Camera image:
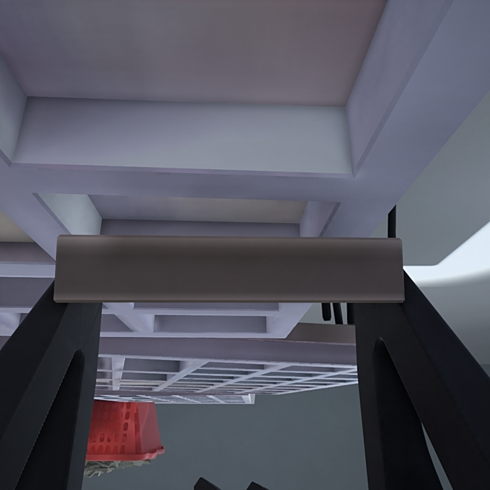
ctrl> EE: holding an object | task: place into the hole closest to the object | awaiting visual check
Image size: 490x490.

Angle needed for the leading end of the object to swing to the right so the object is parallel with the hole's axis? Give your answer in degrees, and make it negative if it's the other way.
1
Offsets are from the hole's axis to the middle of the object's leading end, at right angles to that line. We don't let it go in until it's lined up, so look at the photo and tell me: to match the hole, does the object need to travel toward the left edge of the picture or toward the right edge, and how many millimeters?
Toward the left edge, 7.4 mm
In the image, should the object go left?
Yes
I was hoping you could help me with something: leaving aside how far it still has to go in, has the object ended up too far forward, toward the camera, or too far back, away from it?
forward
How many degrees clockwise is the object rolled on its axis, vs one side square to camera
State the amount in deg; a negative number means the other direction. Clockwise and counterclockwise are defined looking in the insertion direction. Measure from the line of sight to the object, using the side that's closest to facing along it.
2
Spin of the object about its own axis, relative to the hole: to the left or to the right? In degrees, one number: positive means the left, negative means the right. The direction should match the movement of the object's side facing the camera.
-1
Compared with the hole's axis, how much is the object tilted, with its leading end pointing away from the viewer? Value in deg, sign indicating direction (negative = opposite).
-14
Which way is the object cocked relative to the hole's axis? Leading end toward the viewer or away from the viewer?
toward
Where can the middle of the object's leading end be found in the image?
(230, 250)
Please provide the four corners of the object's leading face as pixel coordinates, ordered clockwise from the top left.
(56, 234), (403, 237), (337, 259), (115, 258)
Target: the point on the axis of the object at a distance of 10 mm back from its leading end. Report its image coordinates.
(230, 302)
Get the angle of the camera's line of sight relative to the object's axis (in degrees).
83
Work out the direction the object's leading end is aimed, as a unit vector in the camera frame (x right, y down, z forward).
[0.00, -0.99, 0.13]
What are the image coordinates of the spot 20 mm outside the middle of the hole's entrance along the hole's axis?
(191, 325)
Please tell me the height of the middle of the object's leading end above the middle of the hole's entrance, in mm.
8.1
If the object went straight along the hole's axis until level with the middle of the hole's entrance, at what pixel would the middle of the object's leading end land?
(230, 212)
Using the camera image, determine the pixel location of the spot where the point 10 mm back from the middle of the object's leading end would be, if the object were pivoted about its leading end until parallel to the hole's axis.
(229, 300)
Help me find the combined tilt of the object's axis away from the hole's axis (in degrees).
14
